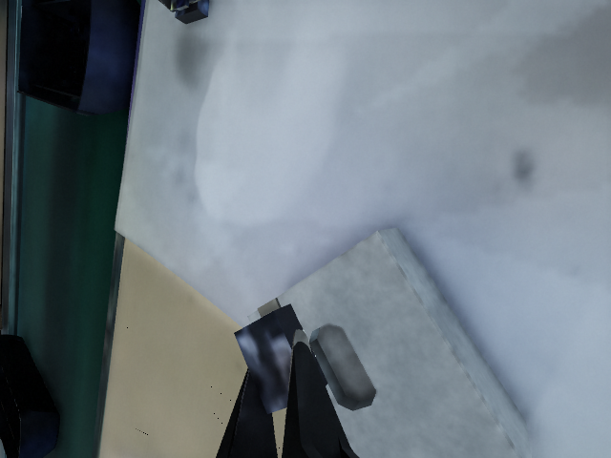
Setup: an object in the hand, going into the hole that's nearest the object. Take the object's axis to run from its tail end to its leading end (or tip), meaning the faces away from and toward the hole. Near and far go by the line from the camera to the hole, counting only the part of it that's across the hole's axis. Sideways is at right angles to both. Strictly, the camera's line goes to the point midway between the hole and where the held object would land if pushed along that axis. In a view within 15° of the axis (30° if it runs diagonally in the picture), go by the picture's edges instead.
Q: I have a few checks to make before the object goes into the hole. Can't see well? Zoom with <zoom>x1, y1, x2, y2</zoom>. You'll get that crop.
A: <zoom>190, 168, 480, 458</zoom>
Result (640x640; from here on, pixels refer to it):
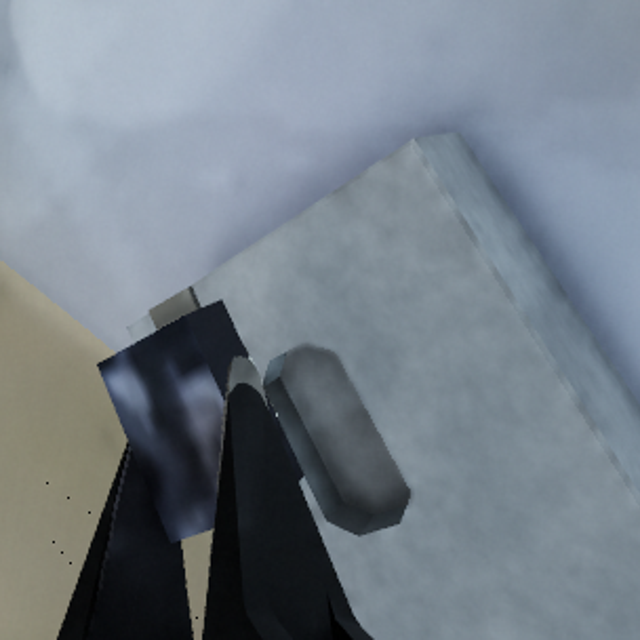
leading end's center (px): (227, 396)
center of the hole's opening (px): (330, 437)
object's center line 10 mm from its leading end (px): (188, 423)
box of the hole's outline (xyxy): [264, 345, 407, 534]
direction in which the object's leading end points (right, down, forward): [0.51, -0.02, 0.86]

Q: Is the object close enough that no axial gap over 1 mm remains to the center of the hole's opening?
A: no
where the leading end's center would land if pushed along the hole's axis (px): (320, 335)

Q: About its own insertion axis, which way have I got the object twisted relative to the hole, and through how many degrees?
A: Clockwise, through 2 degrees.

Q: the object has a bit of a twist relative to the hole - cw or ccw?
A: cw

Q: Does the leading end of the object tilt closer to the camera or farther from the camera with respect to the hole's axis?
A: farther

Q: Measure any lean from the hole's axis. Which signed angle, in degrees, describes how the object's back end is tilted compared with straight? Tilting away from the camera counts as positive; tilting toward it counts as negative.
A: -3°

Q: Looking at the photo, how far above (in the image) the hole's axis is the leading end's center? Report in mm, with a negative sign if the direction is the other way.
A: 15.5

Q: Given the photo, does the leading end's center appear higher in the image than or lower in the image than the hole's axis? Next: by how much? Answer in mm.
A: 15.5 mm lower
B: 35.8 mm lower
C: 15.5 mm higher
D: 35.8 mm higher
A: C

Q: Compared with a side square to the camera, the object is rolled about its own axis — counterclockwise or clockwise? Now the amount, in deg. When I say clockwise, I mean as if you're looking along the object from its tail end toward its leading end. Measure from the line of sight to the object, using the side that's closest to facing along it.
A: clockwise, 7°
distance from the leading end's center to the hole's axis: 19.8 mm
